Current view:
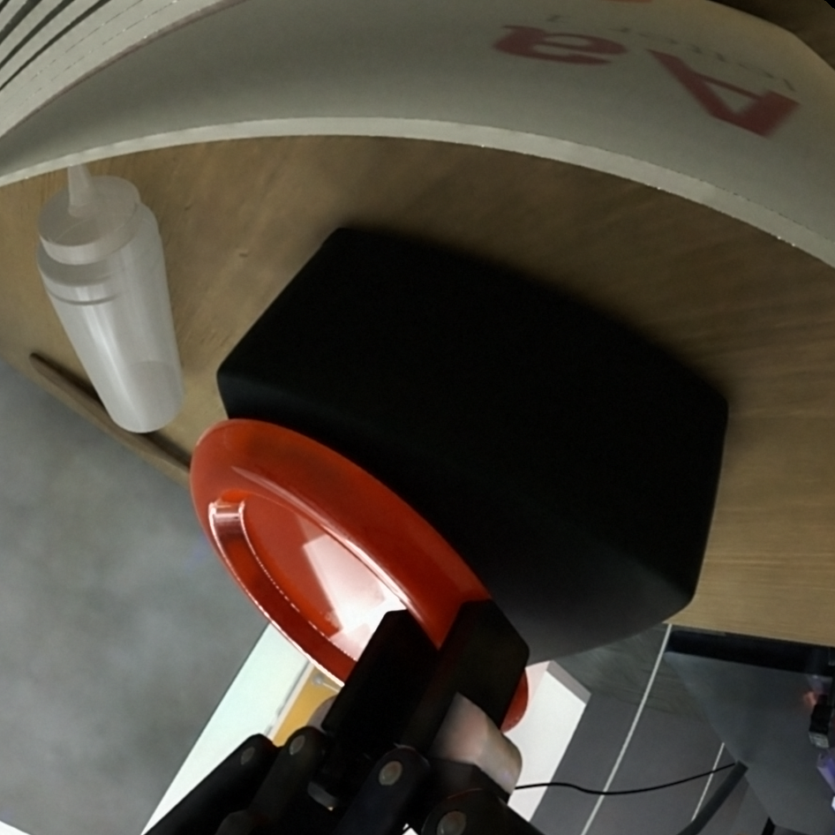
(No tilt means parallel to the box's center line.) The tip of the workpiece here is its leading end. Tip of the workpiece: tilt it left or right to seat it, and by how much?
Left by 12°

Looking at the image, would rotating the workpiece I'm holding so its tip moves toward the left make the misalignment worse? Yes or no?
No

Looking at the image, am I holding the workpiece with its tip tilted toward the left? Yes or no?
No

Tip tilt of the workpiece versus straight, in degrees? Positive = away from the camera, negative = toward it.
+12°

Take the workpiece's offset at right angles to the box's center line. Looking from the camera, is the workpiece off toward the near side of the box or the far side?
Near side

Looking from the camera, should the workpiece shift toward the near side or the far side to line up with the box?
Far side

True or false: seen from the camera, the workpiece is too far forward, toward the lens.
True

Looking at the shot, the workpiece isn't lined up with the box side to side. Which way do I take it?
Right

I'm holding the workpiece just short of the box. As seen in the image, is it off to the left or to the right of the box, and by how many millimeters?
To the left, 18.1 mm

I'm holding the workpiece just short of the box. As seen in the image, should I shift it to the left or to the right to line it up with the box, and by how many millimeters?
To the right, 18.1 mm
